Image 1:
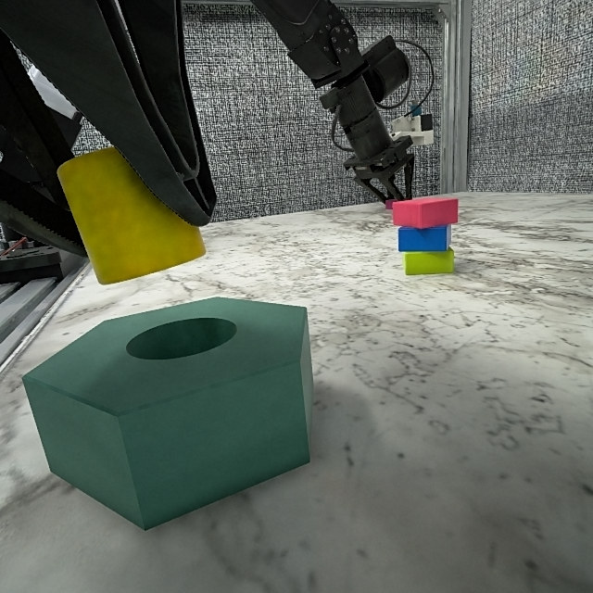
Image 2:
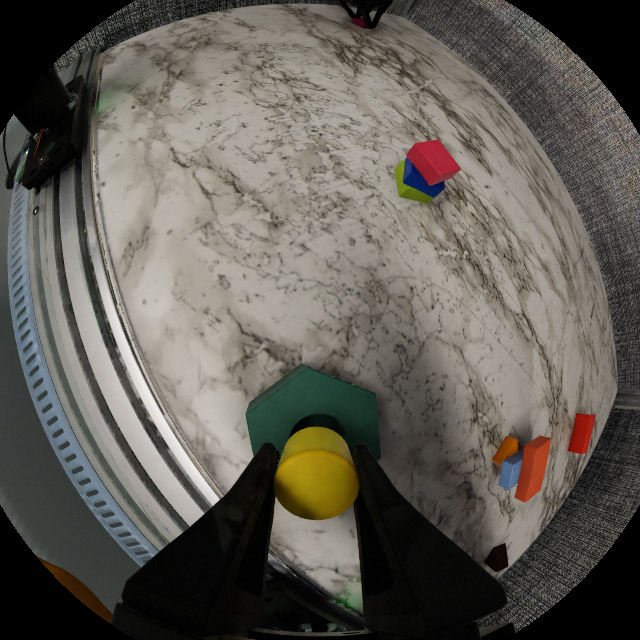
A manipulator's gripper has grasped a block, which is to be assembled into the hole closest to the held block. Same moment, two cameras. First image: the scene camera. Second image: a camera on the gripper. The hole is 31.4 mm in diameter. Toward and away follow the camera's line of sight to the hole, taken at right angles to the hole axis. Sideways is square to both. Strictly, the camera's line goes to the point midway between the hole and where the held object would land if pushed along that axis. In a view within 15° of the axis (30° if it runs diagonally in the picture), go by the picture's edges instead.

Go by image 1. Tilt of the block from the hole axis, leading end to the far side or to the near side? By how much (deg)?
near side, 7°
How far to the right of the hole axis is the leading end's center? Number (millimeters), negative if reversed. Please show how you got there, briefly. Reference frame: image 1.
Leading end at (155, 269), hole at (183, 336)
Gap along the axis ≈ 20.1 mm
Pushed straight in, it lands at (168, 336)
Its miss has a component of 14.5 px left
Scale that way ≈ 3.57 px/mm
Offset = 14.5 / 3.57 = 4.1 mm
Final answer: -4.1
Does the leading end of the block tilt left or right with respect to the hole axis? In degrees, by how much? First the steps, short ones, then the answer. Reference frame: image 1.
Leading end at (155, 269)
30 mm back along its center line: (117, 161)
If it were straight, that would be at (133, 157)
The difference has a component of 17.1 px left
At about 4.04 px/mm, that's 17.1 / 4.04 = 4.2 mm
Its tail end leans asin(4.2 / 30) = 8° that way, so its leading end points right
Final answer: right, 8°
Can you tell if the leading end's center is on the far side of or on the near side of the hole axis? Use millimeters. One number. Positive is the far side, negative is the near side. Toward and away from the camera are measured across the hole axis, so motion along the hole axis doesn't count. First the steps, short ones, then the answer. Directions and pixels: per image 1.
Image 1: leading end at (155, 269), hole at (183, 336)
Image 2: leading end at (316, 456), hole at (318, 441)
Let g be the gap along the axis, d the offset away from image 1's camera, and s the offset to the right in image 1
s ≈ -4.1 mm
In image 1 it looks 19.9 mm out along the axis: 0.94 g + 0.33 d + 0.01 s = 19.9
In image 2 it looks 5.9 mm out along the axis: 0.4 g - 0.91 d - 0.06 s = 5.9
Solving: g = 20.3 mm, d = 2.7 mm
Final answer: 2.7
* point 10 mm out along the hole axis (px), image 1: (177, 303)
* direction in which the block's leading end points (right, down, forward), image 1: [0.26, 0.94, 0.21]
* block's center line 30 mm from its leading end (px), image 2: (316, 487)
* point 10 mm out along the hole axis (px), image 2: (322, 448)
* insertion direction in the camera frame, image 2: [-0.20, 0.10, 0.97]
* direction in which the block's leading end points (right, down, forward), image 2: [-0.02, 0.14, 0.99]
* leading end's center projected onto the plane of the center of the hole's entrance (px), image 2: (309, 441)
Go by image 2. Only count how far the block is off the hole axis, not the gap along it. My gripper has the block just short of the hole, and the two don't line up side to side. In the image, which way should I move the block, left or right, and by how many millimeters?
Right, 4.3 mm
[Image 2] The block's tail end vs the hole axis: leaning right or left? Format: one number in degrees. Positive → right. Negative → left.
-9
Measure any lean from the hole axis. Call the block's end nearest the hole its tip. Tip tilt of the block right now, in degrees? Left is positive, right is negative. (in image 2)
-9°
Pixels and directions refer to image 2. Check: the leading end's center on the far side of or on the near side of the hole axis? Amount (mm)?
near side, 2.3 mm
